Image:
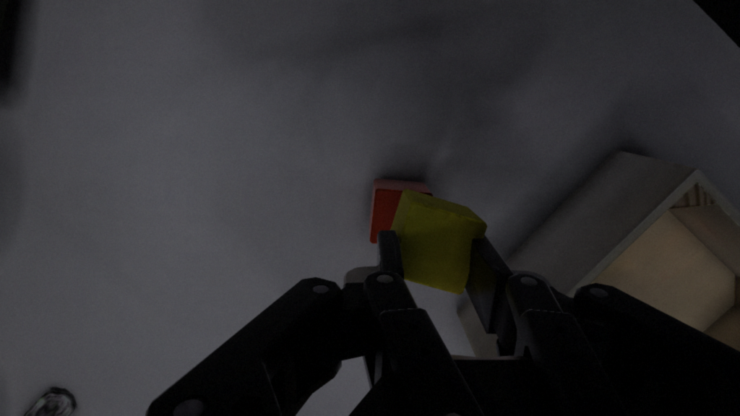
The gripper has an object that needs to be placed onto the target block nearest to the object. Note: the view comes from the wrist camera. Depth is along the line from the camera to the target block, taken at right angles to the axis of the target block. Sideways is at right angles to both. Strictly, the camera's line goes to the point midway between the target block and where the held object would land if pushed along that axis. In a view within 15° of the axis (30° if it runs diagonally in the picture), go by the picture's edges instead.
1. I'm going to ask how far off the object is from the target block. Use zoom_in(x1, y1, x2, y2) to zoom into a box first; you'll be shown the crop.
zoom_in(340, 140, 510, 310)
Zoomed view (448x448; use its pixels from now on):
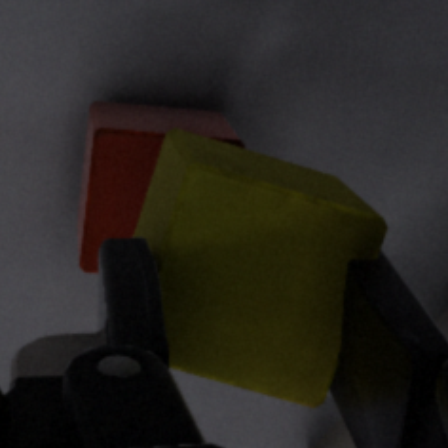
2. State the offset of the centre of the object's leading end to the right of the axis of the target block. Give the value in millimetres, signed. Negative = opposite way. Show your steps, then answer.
Leading end at (226, 236), target block at (161, 208)
Gap along the axis ≈ 31.2 mm
Pushed straight on, it lands at (203, 187)
Its miss has a component of 46.3 px right
Scale that way ≈ 5.2 px/mm
Offset = 46.3 / 5.2 = 8.9 mm
So: +8.9
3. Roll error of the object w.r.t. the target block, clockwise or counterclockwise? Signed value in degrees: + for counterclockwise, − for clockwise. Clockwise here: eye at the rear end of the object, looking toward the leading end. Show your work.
Across its leading end, its midline runs from (198, 318) to (256, 151)
Matched to the target block, that would run from (215, 321) to (237, 147)
So it's rolled about 12° clockwise
So: -12
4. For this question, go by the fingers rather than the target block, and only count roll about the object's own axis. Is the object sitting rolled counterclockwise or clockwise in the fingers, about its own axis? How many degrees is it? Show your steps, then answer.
Across its leading end, its midline runs from (198, 318) to (256, 151)
Square in the fingers, that would run from (221, 321) to (232, 147)
So it's rolled about 15° clockwise
So: clockwise, 15°
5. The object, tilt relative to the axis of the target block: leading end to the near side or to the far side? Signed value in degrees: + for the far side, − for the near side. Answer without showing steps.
+1
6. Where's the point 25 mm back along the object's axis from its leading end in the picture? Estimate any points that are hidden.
(253, 284)
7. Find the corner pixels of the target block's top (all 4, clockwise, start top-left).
(92, 127), (247, 140), (227, 286), (78, 273)
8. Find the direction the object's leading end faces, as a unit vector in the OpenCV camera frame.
[-0.03, -0.23, 0.97]
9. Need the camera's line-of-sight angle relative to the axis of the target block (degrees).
17°
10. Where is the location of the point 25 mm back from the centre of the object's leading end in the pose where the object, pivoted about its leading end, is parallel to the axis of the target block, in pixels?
(251, 288)
